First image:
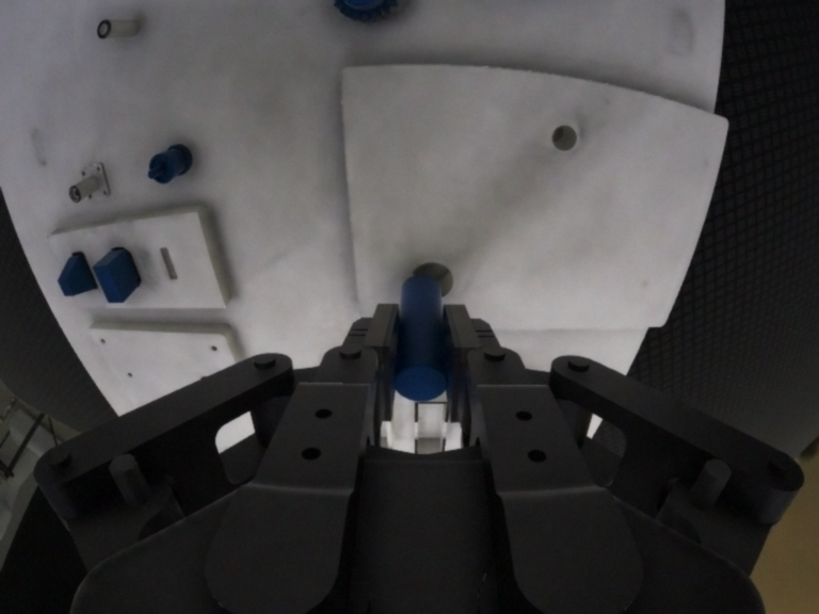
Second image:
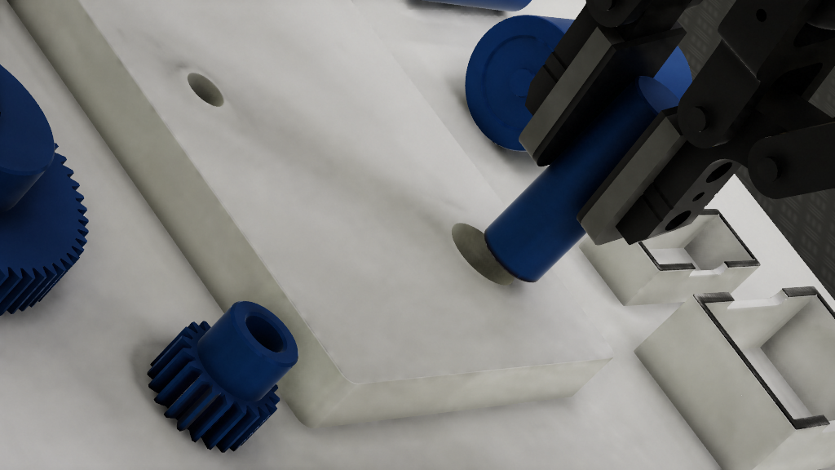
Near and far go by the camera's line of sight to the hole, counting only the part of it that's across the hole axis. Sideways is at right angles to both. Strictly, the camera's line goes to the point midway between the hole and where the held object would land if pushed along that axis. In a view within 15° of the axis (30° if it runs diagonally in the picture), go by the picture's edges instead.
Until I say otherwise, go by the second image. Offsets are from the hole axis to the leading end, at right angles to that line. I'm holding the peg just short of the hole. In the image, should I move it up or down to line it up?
up
